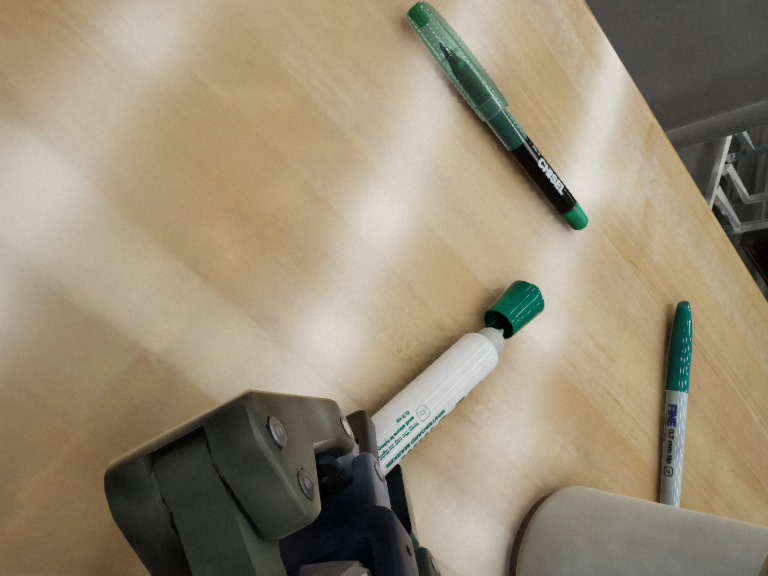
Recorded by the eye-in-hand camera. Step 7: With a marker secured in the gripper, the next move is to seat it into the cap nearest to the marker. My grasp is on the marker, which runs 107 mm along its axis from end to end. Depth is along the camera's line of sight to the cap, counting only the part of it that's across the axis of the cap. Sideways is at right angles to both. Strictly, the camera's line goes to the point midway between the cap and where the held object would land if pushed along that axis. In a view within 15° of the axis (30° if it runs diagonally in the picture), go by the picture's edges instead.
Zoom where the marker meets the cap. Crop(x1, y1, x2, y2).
crop(430, 270, 560, 400)
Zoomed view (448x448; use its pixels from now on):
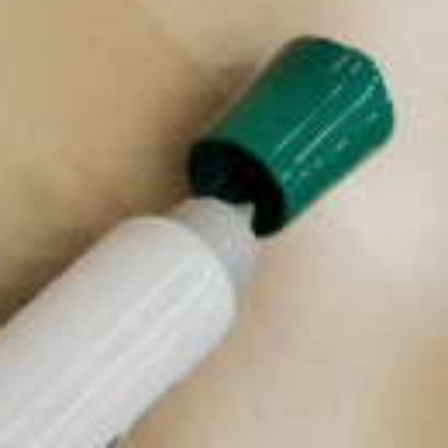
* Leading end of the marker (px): [251, 205]
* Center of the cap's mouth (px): [235, 188]
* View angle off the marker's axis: 50.6°
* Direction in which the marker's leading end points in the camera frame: [0.68, -0.49, 0.54]
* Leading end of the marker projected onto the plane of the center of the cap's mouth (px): [252, 204]
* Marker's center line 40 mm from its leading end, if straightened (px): [46, 403]

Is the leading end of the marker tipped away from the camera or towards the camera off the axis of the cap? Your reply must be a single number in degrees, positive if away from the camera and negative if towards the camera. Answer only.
1.1
